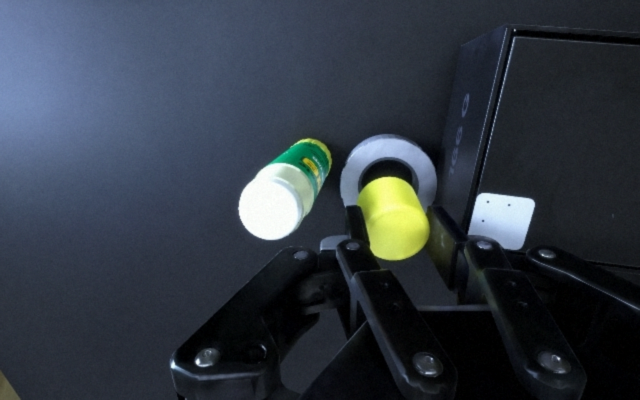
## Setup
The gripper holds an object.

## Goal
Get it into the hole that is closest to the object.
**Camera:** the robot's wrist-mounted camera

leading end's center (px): [386, 203]
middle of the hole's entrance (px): [388, 186]
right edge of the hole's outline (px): [415, 187]
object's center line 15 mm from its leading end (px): [391, 218]
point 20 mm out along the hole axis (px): [389, 195]
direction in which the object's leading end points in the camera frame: [0.01, -0.48, 0.88]
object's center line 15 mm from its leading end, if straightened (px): [388, 212]
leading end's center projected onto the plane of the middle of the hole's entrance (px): [383, 185]
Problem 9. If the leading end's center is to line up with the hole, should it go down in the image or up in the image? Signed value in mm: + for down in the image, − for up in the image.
0.9
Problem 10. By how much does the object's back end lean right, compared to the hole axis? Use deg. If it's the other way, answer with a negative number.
7
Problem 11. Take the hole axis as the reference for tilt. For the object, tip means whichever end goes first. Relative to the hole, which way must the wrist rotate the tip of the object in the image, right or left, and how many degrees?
Right, 7 degrees
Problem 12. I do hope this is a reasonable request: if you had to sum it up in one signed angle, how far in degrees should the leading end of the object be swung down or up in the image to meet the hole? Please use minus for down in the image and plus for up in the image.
-12°
